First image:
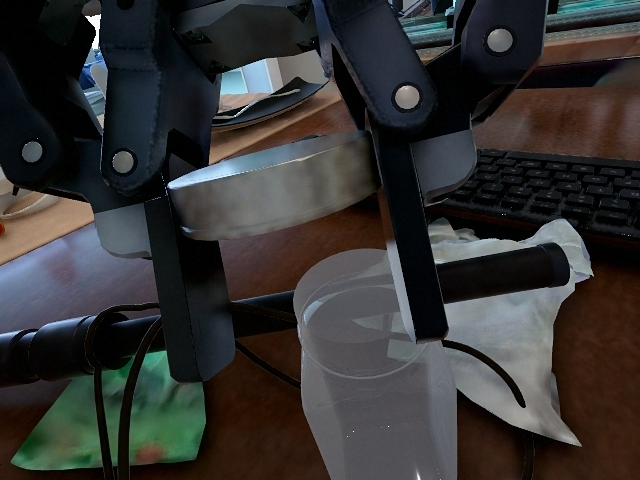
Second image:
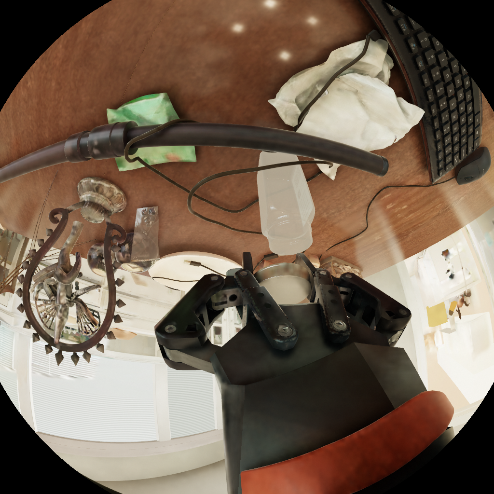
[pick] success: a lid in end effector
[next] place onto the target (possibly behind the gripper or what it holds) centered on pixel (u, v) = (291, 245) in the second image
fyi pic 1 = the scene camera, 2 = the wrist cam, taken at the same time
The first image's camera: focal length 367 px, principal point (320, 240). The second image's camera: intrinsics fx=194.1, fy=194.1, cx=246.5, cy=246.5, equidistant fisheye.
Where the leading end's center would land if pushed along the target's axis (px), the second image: (275, 246)

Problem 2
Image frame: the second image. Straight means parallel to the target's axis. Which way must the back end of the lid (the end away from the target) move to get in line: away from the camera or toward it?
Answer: Away from the camera

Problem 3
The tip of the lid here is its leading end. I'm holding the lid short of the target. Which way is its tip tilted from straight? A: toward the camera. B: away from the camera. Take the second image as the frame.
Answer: B
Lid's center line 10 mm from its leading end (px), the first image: (272, 157)
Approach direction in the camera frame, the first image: [0.18, 0.81, 0.56]
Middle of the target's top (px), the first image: (358, 289)

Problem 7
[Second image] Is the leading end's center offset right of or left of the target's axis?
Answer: Left

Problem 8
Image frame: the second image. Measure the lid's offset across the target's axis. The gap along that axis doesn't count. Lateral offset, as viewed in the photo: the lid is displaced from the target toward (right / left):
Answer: Left
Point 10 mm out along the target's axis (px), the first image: (353, 260)
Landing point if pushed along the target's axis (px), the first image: (310, 299)
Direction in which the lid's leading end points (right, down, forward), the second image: [-0.01, -0.70, 0.71]
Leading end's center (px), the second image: (280, 281)
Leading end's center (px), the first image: (284, 201)

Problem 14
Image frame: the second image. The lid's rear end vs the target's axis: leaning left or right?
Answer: Right

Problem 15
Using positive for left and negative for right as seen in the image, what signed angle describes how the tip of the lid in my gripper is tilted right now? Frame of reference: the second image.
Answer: 2°
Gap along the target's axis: 30.6 mm
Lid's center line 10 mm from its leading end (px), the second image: (281, 293)

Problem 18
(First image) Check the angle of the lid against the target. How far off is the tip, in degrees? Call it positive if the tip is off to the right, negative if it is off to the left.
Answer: +2°

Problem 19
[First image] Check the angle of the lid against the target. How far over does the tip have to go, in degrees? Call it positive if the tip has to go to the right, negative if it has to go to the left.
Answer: -2°

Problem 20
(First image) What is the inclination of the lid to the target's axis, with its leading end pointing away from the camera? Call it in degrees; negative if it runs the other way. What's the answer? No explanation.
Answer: -15

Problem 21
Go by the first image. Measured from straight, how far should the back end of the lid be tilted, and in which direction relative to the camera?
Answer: 15°, toward the camera
